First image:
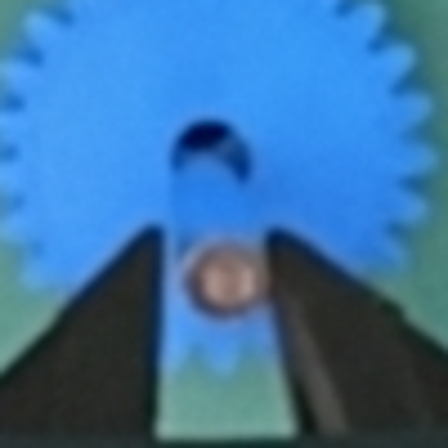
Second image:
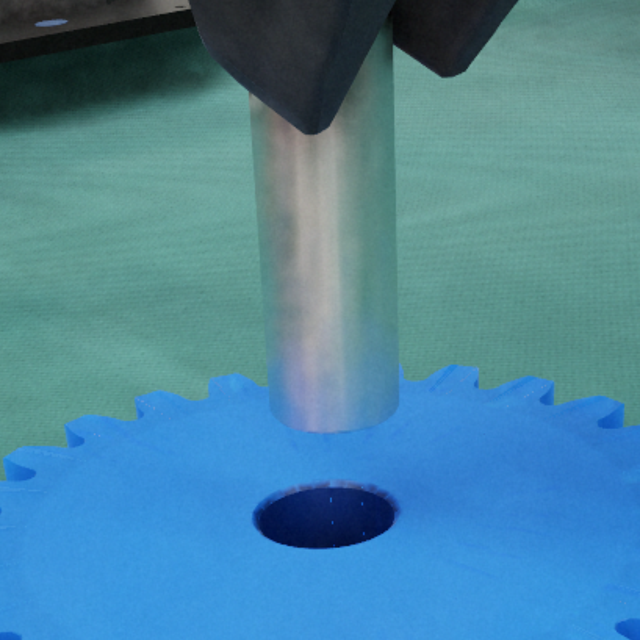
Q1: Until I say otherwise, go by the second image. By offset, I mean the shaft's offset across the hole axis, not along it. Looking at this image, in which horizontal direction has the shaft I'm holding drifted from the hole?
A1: To the right.
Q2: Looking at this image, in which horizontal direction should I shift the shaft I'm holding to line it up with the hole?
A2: To the left.
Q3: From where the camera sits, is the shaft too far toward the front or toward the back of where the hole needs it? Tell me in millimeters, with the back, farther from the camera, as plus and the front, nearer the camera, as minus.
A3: -4 mm
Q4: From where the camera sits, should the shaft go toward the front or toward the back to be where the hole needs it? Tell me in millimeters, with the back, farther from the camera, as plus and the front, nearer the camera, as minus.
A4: +4 mm
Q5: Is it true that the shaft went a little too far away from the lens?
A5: No
